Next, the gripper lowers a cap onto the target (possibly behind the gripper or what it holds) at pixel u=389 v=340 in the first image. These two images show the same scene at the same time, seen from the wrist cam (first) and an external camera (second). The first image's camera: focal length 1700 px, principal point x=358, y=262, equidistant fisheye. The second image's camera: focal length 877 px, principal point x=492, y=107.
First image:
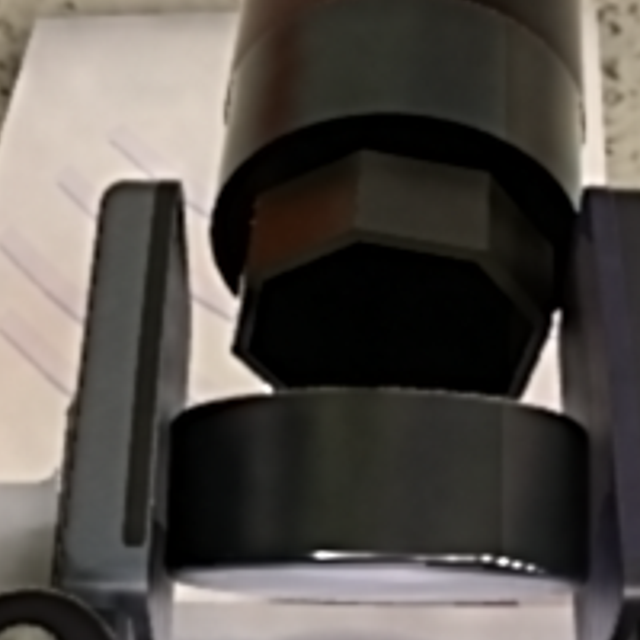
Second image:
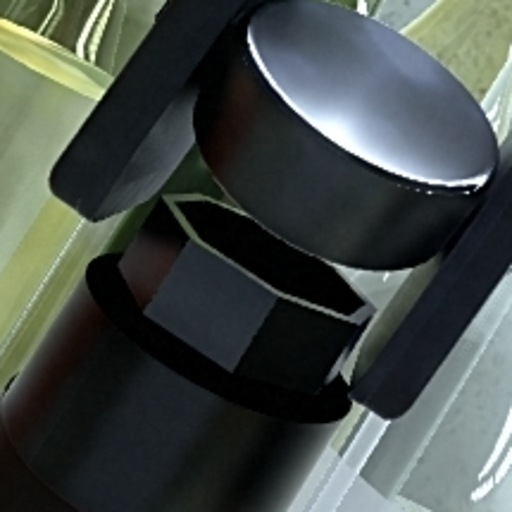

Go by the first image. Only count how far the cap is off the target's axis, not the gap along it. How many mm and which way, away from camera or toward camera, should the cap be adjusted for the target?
2.8 mm away from the camera.
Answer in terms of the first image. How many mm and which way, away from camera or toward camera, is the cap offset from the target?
2.8 mm toward the camera.
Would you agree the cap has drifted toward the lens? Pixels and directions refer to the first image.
Yes
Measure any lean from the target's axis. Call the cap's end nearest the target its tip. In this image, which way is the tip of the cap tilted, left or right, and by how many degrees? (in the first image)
Left, 3 degrees
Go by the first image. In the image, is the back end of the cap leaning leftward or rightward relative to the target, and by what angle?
Rightward, 3°
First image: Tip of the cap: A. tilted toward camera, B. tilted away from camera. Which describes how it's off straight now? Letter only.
A
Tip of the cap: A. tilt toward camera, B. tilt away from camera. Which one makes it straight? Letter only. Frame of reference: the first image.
B
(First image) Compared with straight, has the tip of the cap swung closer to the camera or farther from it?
closer
